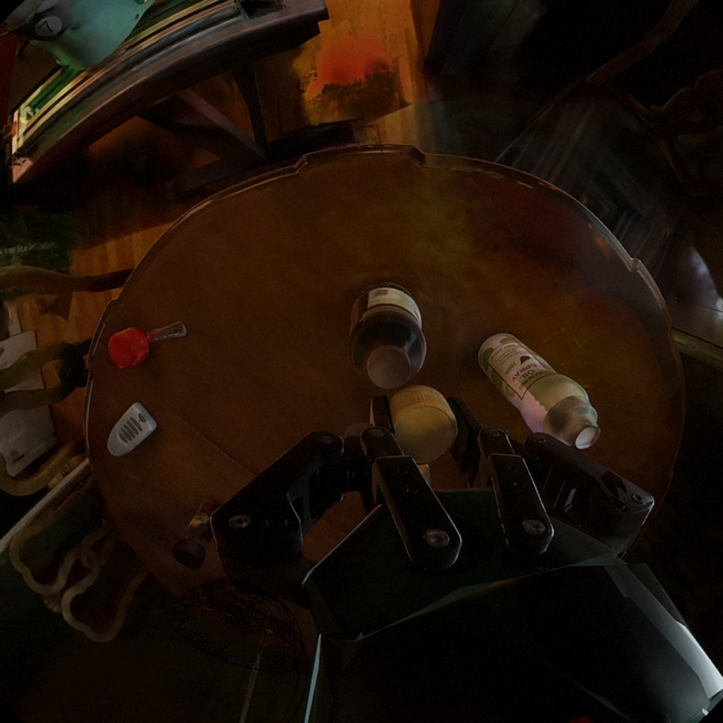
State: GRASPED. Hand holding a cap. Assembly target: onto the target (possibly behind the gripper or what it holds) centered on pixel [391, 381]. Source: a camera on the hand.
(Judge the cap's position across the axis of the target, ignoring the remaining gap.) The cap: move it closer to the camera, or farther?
Closer

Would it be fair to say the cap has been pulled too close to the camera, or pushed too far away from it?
pushed

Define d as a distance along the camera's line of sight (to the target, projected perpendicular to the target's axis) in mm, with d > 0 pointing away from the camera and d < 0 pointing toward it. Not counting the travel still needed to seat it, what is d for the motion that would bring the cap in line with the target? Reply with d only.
-11.6

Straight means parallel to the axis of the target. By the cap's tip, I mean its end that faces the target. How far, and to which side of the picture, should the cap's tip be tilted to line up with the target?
3.2° to the right

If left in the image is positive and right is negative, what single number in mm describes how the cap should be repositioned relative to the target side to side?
+9.9 mm

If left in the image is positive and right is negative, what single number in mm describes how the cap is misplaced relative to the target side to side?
-9.9 mm

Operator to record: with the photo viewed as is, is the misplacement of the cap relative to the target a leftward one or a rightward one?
Rightward
